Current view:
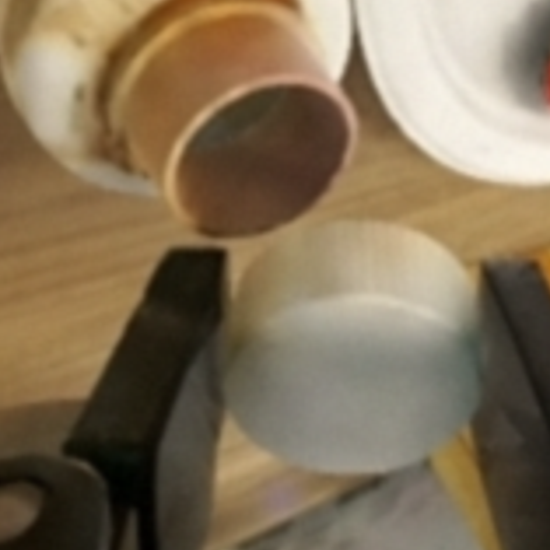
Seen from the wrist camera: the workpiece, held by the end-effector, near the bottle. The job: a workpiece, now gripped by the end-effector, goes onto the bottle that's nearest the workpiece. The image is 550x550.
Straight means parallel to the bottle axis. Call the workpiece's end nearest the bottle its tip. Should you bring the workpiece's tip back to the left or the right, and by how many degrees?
The left, 22.8°

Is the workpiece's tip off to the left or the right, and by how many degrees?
The right, 22.8°

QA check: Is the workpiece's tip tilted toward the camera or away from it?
The tip is tilted 17.7° away from the camera.

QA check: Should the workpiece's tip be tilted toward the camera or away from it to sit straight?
The tip should be tilted 17.7° toward the camera.

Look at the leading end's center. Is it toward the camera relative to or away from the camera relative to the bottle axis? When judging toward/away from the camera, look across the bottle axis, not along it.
away

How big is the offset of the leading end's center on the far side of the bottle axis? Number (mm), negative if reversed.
16

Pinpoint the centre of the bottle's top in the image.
[266, 162]

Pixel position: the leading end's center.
[354, 311]

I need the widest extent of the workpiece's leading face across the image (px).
243 px

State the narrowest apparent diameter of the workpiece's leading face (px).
175 px

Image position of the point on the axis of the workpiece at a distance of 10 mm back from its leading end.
[354, 383]

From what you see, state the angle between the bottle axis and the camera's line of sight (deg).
46.3°

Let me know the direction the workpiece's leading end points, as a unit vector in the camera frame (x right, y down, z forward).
[-0.04, -0.54, 0.84]

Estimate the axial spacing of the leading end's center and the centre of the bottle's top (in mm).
11 mm

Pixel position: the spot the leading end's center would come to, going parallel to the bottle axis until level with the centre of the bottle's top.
[310, 242]

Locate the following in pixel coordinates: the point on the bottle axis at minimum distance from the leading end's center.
[312, 234]

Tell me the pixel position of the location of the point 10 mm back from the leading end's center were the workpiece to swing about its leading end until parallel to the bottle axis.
[399, 381]
